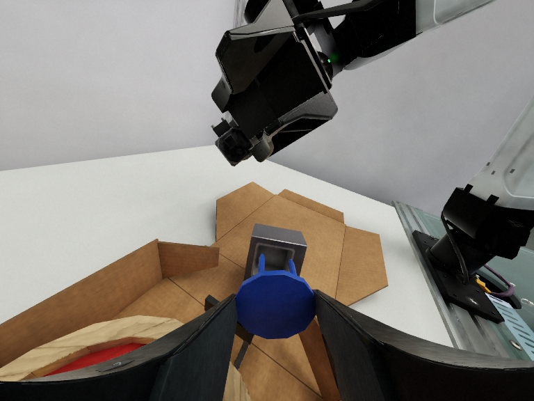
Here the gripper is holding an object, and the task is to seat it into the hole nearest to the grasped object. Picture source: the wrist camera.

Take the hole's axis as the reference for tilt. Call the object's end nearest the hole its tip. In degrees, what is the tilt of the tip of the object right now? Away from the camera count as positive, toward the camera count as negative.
-3.7°
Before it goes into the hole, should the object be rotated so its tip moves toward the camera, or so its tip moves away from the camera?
It should be rotated so its tip moves away from the camera.
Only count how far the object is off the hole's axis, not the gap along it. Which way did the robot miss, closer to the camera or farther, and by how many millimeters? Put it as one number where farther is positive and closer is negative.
-5 mm
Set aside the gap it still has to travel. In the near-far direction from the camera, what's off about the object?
It's too near the camera.
